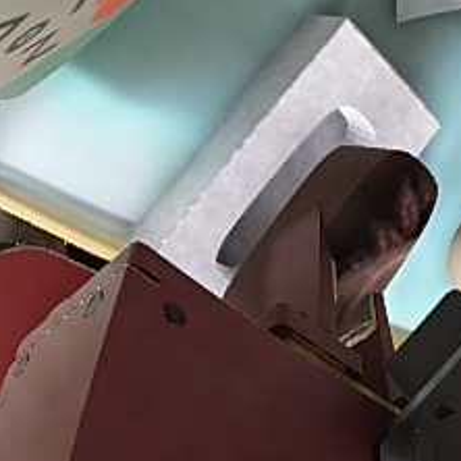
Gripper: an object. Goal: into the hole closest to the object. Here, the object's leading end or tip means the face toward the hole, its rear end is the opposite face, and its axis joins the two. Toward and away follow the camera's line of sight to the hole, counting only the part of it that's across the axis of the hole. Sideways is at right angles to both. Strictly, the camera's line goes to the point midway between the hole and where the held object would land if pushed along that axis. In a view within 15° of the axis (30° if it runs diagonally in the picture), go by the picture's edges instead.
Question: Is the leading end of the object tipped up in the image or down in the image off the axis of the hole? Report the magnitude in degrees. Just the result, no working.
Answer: down, 7°
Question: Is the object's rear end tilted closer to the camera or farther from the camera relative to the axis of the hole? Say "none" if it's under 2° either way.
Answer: closer
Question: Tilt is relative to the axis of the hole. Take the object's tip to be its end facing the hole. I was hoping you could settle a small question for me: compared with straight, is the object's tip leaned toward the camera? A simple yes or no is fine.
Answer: No
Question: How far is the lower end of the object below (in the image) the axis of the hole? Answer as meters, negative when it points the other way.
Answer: 0.0124
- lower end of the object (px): (301, 245)
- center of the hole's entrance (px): (297, 199)
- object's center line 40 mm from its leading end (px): (355, 272)
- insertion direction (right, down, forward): [-0.45, -0.20, 0.87]
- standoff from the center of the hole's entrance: 0.0190 m
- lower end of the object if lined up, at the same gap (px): (320, 215)
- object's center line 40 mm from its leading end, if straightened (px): (357, 293)
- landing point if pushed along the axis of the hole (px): (280, 227)
